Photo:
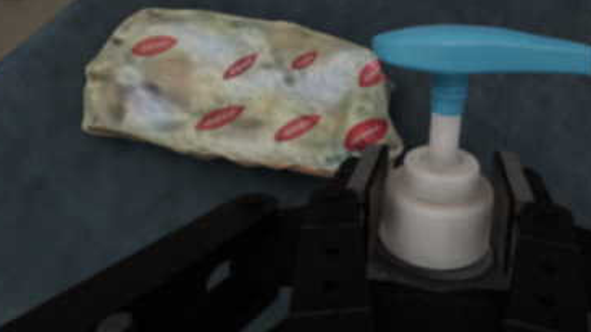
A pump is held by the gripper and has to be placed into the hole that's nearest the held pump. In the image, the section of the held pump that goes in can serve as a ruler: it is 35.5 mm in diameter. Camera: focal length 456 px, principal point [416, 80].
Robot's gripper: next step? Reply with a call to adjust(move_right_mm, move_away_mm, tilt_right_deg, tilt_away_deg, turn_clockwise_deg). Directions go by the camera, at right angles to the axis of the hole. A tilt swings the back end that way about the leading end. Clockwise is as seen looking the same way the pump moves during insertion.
adjust(-1.1, 6.2, 7, 5, 0)
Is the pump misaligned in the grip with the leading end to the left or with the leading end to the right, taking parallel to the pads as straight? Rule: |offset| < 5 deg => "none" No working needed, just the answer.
none
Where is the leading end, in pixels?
[434, 234]
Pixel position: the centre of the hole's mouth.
[430, 238]
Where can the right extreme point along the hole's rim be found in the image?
[482, 252]
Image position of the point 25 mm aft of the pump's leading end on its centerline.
[441, 164]
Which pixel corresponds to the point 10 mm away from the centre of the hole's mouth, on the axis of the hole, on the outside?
[436, 212]
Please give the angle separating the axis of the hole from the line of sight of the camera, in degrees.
60
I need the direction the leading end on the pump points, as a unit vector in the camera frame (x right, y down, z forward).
[-0.08, 0.96, 0.26]
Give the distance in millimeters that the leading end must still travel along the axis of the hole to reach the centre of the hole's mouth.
5.3 mm
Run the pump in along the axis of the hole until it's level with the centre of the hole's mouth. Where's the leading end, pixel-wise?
[431, 248]
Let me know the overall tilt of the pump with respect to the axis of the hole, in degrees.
8
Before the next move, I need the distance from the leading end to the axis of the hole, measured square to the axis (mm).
6.3
